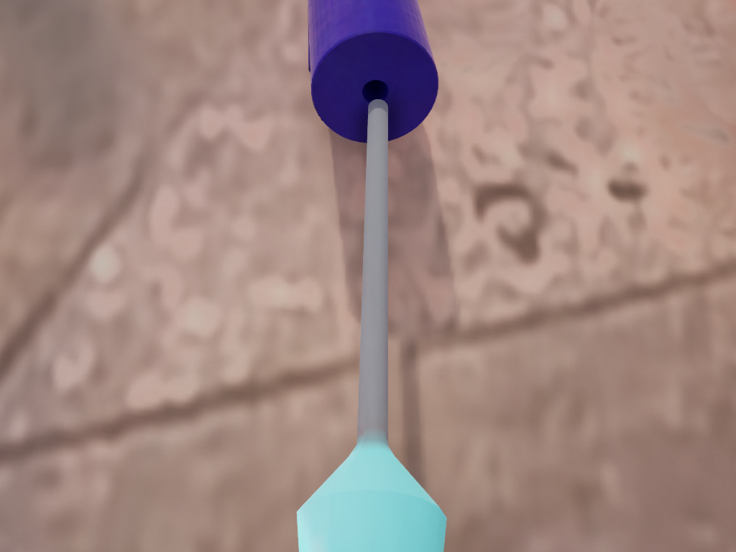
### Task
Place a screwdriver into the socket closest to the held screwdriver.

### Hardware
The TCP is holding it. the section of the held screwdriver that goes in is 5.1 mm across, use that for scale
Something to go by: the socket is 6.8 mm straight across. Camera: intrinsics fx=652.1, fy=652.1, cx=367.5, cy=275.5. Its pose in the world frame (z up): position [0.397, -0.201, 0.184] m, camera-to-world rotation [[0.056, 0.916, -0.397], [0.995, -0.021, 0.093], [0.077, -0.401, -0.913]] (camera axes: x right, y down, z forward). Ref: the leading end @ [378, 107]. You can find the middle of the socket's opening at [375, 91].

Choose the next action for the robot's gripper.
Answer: Swing the screwdriver's back end 6° to the right, pivoting on its leading end. Shift the screwdriver 3 mm nearer to the camera. Then slide it straight in.
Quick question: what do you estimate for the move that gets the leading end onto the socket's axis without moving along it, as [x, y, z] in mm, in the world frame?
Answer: [-0.8, -0.6, 2.5]
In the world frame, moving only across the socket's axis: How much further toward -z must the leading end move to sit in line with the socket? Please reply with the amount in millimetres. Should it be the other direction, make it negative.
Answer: -3
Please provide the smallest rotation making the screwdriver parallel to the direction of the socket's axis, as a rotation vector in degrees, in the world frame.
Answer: [-2, -1, 5]
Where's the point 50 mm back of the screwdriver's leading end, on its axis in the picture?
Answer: [375, 247]
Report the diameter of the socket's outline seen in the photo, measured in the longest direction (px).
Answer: 26 px
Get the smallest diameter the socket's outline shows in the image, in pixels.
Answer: 23 px
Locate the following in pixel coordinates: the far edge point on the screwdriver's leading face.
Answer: [379, 115]
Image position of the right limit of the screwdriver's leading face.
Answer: [388, 106]
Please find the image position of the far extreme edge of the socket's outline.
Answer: [377, 103]
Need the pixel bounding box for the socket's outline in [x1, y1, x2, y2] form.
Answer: [362, 80, 388, 103]
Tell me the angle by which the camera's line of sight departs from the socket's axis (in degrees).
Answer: 33°
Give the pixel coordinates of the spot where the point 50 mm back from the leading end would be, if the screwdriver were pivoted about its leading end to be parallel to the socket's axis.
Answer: [399, 244]
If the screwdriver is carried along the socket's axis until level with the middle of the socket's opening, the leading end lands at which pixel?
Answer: [377, 100]
